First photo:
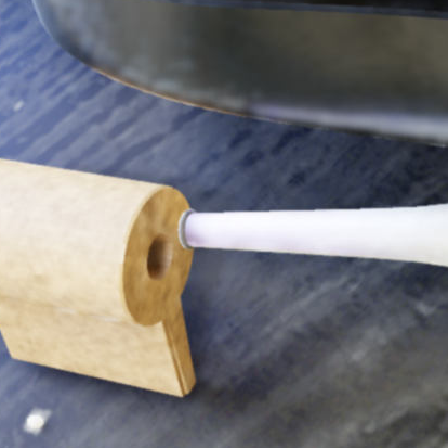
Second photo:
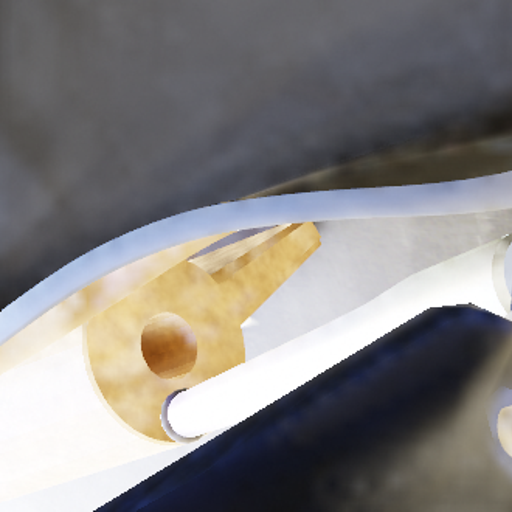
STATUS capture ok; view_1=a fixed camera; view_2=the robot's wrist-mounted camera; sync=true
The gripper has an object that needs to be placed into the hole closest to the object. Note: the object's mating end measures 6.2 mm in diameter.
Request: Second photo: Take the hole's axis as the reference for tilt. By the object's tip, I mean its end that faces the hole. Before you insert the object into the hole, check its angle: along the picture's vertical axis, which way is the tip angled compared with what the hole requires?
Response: Down
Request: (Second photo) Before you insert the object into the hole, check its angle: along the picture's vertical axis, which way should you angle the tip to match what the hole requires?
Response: Up
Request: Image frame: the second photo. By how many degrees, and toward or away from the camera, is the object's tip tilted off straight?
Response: 7 degrees, away from the camera.
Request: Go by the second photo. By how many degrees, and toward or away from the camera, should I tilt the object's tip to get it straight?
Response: 7 degrees, toward the camera.
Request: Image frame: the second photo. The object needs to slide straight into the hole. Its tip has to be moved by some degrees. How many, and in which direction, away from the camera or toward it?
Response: 7 degrees, toward the camera.
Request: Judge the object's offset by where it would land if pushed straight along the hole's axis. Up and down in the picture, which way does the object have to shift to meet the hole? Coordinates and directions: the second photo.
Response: Up
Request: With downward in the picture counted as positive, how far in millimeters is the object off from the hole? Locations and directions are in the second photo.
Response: +8.1 mm
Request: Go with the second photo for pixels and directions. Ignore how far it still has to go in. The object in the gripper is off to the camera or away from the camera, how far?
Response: To the camera, 9.4 mm.
